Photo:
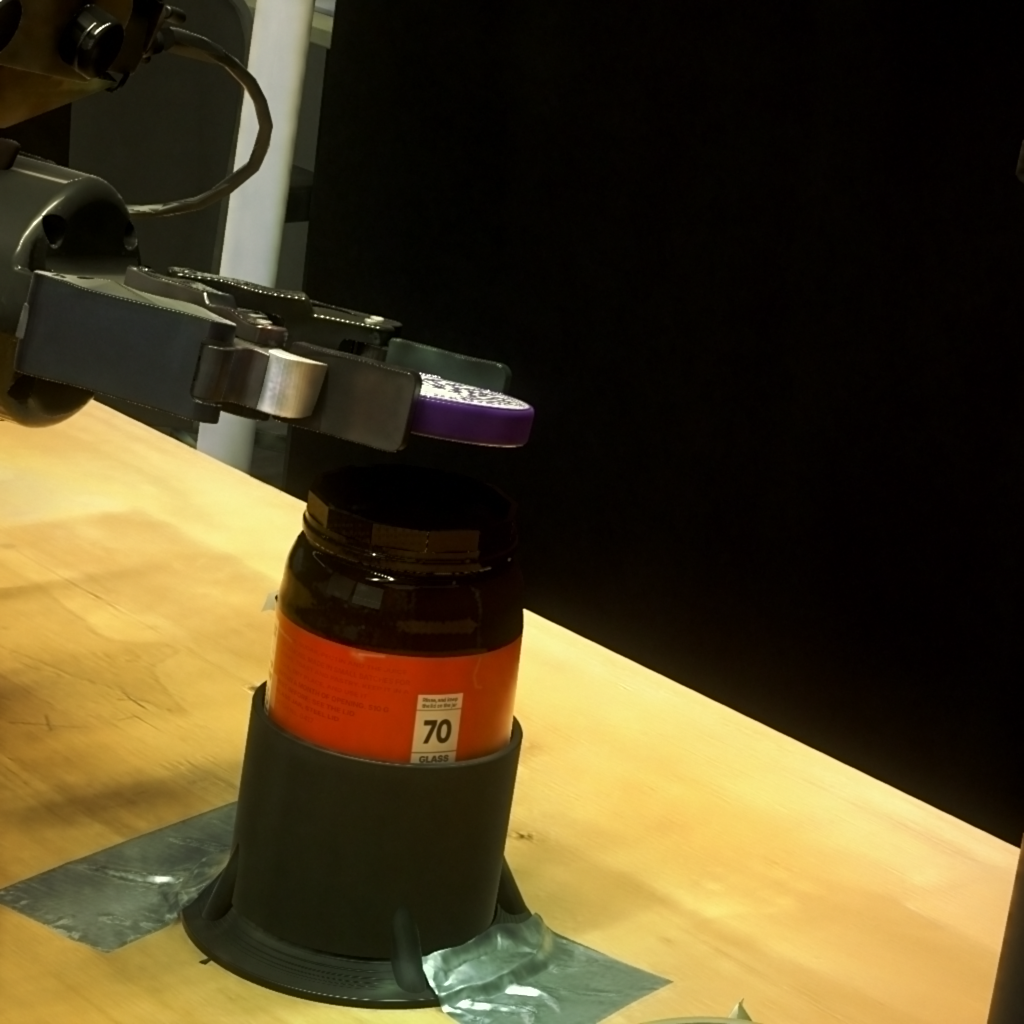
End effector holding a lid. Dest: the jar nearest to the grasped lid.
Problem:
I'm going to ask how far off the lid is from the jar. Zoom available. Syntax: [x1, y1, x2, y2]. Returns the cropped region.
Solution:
[160, 280, 540, 660]
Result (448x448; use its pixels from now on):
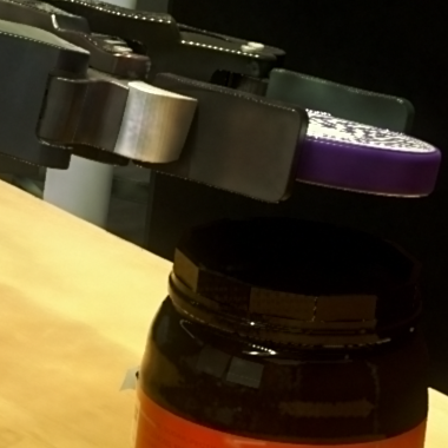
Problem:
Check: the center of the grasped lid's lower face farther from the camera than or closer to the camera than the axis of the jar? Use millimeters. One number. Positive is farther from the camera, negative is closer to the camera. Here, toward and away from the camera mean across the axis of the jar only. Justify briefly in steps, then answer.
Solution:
Bottom at (296, 163), jar at (299, 254)
Gap along the axis ≈ 24.0 mm
Pushed straight on, it lands at (285, 259)
Its miss has a component of 6.3 px closer to the camera
Scale that way ≈ 1.28 px/mm
Offset = 6.3 / 1.28 = 4.9 mm
Answer: -4.9
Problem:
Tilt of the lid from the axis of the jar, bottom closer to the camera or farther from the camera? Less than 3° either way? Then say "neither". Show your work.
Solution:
Bottom at (296, 163)
10 mm back along its center line: (305, 122)
If it were straight, that would be at (301, 122)
The difference has a component of 1.9 px farther from the camera
At about 1.15 px/mm, that's 1.9 / 1.15 = 1.7 mm
Its top leans asin(1.7 / 10) = 10° that way, so its bottom points closer to the camera
Answer: Closer
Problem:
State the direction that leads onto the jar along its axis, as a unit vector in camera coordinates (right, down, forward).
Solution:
[-0.12, 0.94, 0.31]
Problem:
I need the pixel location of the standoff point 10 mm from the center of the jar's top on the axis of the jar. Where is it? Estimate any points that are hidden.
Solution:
(304, 215)
